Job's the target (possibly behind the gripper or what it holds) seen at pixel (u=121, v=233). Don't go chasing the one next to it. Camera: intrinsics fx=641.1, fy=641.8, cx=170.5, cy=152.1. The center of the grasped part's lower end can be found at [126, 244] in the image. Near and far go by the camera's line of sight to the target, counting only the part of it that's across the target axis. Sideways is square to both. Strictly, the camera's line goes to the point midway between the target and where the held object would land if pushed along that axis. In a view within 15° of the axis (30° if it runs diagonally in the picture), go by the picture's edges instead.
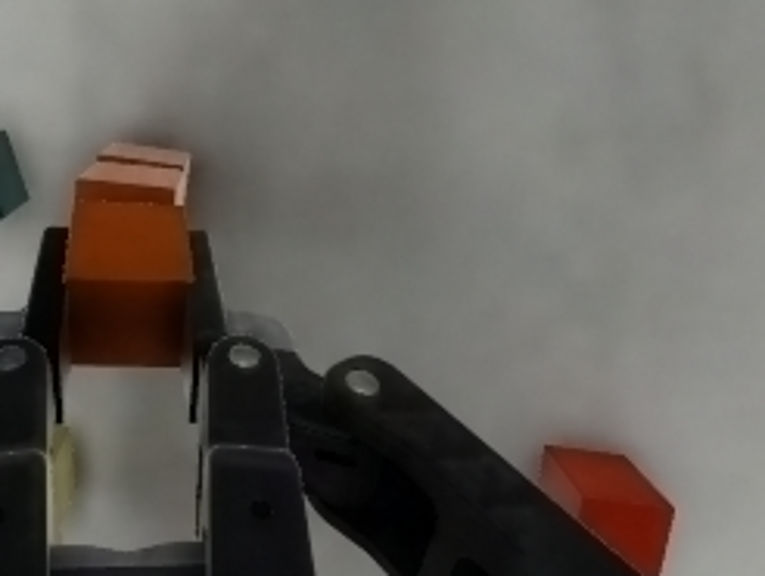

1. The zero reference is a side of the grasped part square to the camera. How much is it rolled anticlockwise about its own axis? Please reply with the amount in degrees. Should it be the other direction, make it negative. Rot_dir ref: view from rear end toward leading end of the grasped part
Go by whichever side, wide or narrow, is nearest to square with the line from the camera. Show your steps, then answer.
Across its leading end, its midline runs from [72, 242] to [180, 246]
Square to the camera, that would run from [72, 244] to [180, 244]
So it's rolled about 3° clockwise
Answer: -3
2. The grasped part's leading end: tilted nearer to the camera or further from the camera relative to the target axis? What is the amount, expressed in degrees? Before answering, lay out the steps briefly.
Leading end at [126, 244]
20 mm back along its center line: [126, 306]
If it were straight, that would be at [110, 273]
The difference has a component of 23.6 px further from the camera
At about 4.51 px/mm, that's 23.6 / 4.51 = 5.2 mm
Its rear end leans asin(5.2 / 20) = 15° that way, so its leading end points nearer to the camera
Answer: 15 deg nearer
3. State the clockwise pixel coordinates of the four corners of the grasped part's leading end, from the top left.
[72, 199], [185, 203], [175, 285], [71, 282]
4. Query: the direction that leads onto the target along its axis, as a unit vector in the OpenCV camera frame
[0.10, -0.15, 0.98]
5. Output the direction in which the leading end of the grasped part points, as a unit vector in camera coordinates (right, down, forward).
[-0.05, -0.53, 0.85]
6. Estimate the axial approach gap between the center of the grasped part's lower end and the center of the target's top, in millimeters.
9.4
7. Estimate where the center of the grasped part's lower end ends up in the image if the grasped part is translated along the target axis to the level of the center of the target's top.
[133, 233]
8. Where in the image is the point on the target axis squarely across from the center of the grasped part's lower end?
[114, 244]
